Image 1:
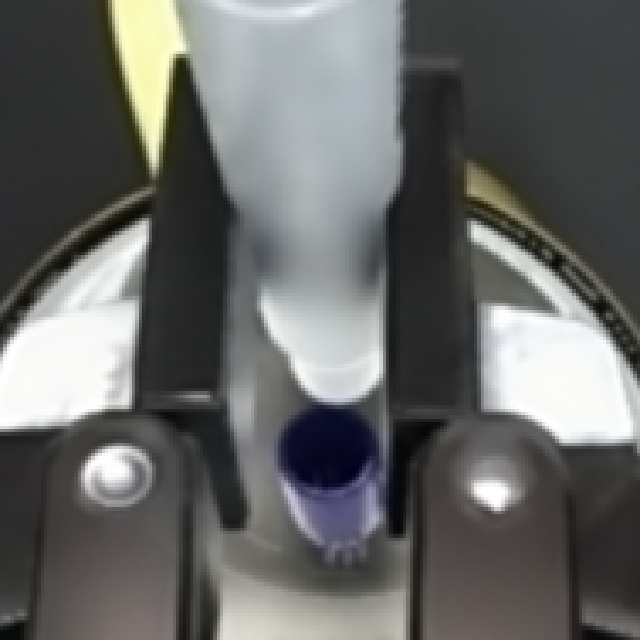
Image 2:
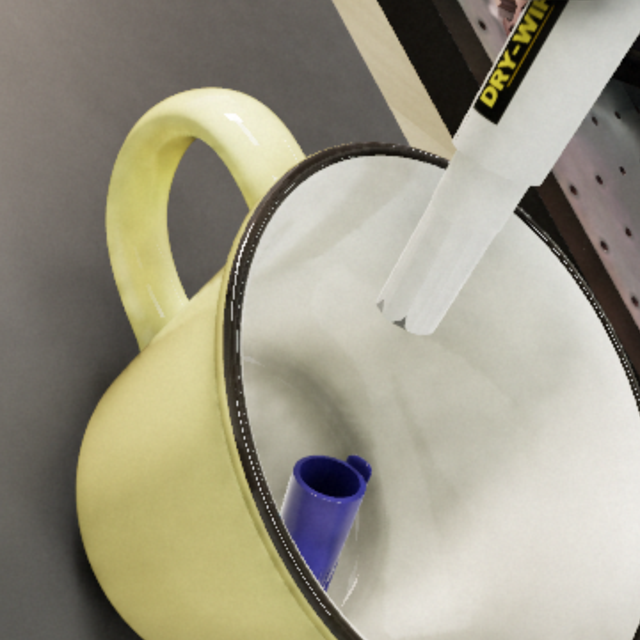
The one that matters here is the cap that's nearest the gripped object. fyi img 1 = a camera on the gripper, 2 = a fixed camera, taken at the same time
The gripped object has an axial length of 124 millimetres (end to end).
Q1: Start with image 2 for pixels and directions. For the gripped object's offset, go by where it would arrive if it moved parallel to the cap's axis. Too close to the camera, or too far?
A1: Too far.
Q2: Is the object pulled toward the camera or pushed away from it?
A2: pushed
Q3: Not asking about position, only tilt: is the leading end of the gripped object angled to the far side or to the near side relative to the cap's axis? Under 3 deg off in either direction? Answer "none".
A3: far side
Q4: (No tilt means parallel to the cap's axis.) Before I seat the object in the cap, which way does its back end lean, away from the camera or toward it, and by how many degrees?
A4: Toward the camera, by 6 degrees.
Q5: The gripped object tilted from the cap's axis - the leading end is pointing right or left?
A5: left
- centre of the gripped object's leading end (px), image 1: (337, 358)
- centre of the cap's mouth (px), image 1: (327, 451)
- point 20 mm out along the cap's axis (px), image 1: (318, 402)
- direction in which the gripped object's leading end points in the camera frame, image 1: [-0.01, 0.32, 0.95]
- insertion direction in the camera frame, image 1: [0.03, 0.50, 0.87]
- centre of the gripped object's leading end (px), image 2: (405, 314)
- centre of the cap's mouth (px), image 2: (329, 477)
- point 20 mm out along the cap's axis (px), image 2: (356, 397)
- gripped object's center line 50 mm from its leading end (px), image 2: (578, 23)
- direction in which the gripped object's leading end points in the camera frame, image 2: [-0.32, 0.71, 0.62]
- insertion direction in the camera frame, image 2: [-0.19, 0.83, 0.52]
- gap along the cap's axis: 38.3 mm
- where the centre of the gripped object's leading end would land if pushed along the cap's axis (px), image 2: (347, 476)
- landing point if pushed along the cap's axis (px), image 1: (352, 459)
